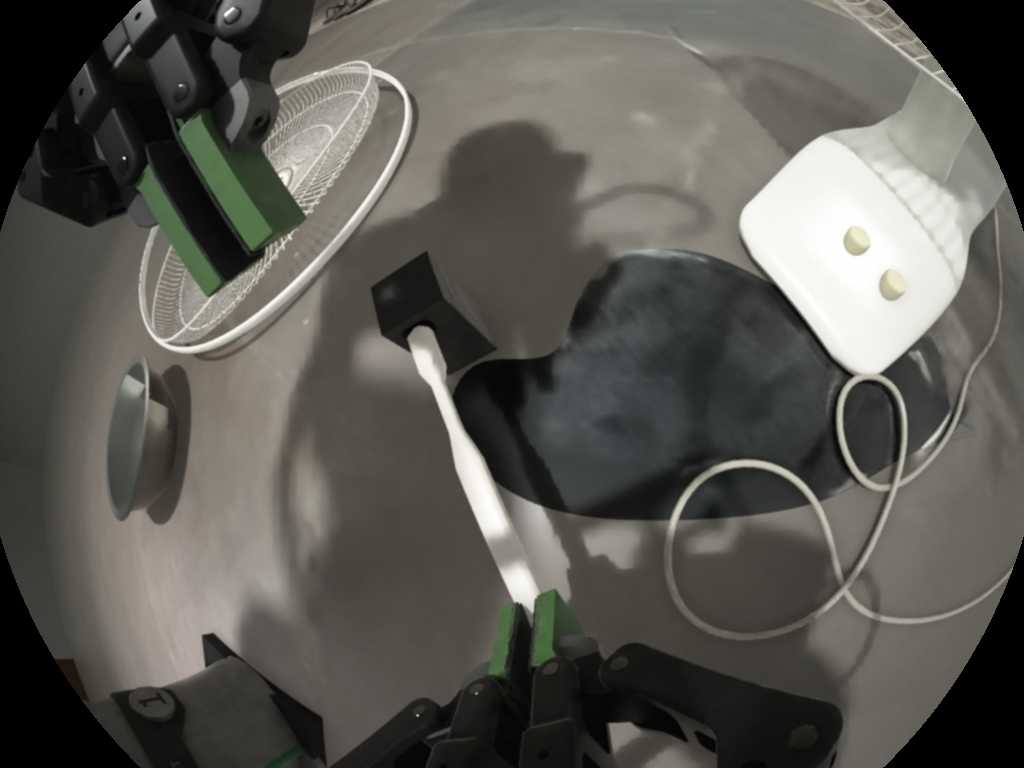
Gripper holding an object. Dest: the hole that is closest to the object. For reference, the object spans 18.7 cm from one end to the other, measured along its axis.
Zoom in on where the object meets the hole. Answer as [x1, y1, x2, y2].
[380, 280, 520, 420]
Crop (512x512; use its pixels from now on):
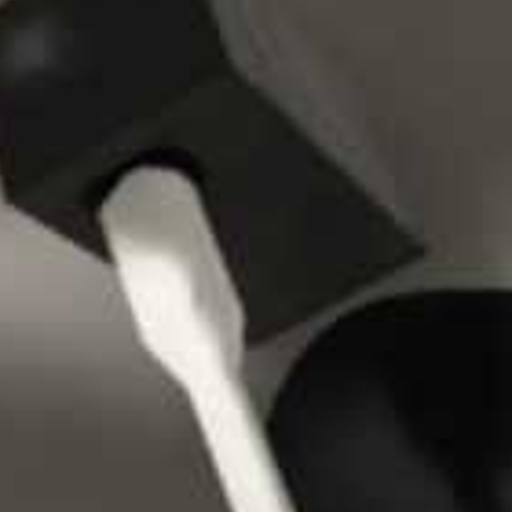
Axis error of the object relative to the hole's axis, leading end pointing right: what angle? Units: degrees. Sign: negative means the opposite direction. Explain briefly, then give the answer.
Leading end at (139, 179)
30 mm back along its center line: (208, 368)
If it were straight, that would be at (202, 375)
The difference has a component of 8.0 px right
At about 8.22 px/mm, that's 8.0 / 8.22 = 1.0 mm
Its tail end leans asin(1.0 / 30) = 2° that way, so its leading end points left
Answer: -2
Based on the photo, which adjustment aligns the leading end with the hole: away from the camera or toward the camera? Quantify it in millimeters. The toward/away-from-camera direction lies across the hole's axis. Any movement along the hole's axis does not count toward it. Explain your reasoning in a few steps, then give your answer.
Leading end at (139, 179), hole at (143, 187)
Gap along the axis ≈ 2.3 mm
Pushed straight in, it lands at (134, 165)
Its miss has a component of 23.3 px toward the camera
Scale that way ≈ 4.16 px/mm
Offset = 23.3 / 4.16 = 5.6 mm
Answer: 5.6 mm away
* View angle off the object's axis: 54 deg
